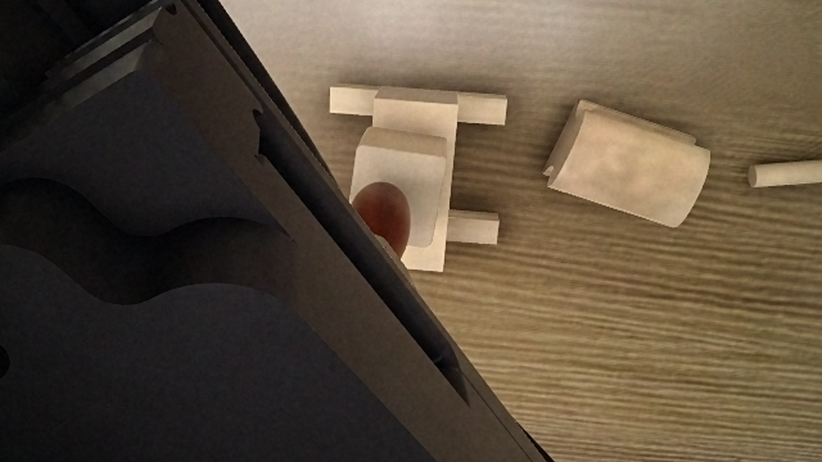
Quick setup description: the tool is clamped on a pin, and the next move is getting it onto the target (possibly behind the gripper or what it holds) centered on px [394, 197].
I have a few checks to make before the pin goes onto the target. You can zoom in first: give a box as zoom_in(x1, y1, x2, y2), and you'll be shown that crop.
zoom_in(280, 70, 540, 330)
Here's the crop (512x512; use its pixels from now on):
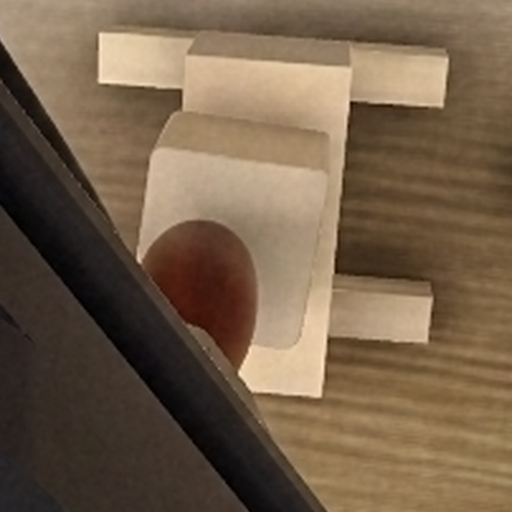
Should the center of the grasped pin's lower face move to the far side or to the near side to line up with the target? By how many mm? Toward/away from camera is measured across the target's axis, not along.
3.2 mm to the near side
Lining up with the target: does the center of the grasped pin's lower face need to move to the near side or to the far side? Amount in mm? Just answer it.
3.2 mm to the near side
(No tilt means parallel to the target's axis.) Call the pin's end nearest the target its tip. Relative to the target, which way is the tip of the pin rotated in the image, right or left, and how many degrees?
Left, 2 degrees
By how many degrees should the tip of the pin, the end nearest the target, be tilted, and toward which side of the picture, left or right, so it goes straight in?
2° to the right
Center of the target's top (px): [226, 250]
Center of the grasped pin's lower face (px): [200, 267]
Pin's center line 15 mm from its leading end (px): [194, 302]
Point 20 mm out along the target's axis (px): [217, 291]
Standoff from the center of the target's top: 1.8 mm
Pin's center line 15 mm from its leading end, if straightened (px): [191, 298]
